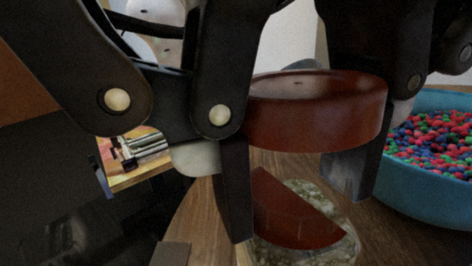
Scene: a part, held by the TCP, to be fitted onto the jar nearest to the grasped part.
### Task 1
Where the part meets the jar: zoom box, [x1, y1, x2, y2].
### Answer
[180, 20, 400, 240]
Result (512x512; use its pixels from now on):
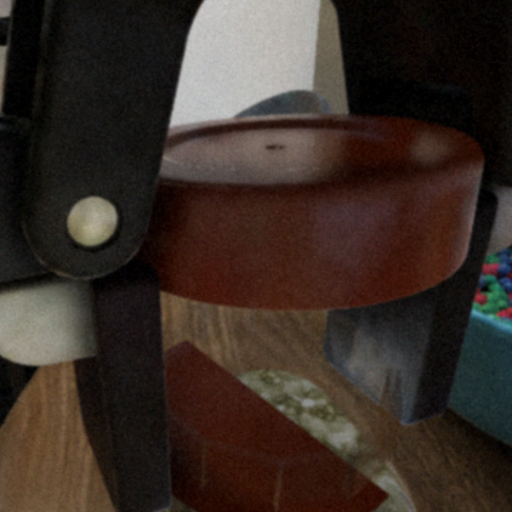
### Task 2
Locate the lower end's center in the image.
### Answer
(272, 231)
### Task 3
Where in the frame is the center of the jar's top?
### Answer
(264, 362)
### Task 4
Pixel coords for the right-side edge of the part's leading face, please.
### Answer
(462, 236)
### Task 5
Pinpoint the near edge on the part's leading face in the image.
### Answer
(263, 311)
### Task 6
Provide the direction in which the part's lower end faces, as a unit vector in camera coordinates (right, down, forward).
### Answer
[0.08, 0.92, 0.39]
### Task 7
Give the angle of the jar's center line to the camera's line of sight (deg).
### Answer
51
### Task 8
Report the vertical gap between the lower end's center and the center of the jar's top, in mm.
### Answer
22
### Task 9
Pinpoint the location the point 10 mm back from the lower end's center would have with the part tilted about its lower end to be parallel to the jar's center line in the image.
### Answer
(278, 159)
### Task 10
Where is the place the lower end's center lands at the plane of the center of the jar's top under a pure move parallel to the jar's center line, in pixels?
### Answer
(261, 362)
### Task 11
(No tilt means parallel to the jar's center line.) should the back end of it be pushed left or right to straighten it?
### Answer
right
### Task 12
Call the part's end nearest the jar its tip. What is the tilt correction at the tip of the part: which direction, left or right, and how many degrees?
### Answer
Left, 3°
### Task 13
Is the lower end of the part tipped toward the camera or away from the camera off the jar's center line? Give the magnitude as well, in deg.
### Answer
6 degrees toward
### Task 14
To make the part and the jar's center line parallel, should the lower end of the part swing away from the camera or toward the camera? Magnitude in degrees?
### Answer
6 degrees away
